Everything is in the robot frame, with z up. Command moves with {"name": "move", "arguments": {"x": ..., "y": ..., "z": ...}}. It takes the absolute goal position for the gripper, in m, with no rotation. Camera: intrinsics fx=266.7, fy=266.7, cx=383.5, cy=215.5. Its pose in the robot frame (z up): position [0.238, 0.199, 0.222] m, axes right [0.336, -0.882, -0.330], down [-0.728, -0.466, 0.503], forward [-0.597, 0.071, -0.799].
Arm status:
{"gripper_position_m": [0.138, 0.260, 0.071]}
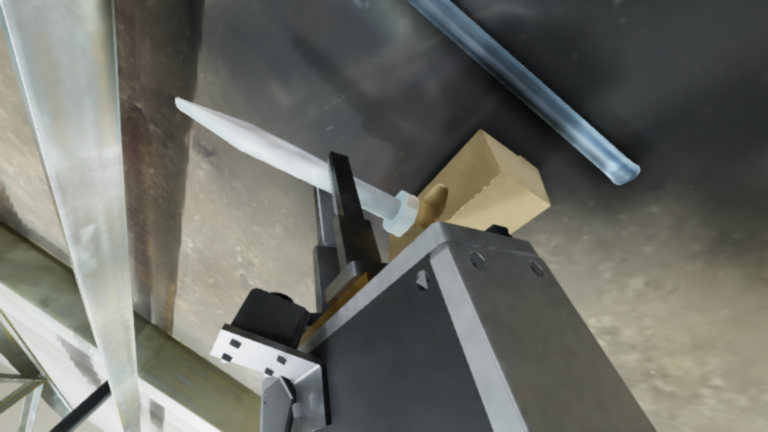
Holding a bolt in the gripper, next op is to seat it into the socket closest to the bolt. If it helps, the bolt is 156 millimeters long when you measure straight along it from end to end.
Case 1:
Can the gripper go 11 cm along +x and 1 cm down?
{"name": "move", "arguments": {"x": 0.248, "y": 0.260, "z": 0.061}}
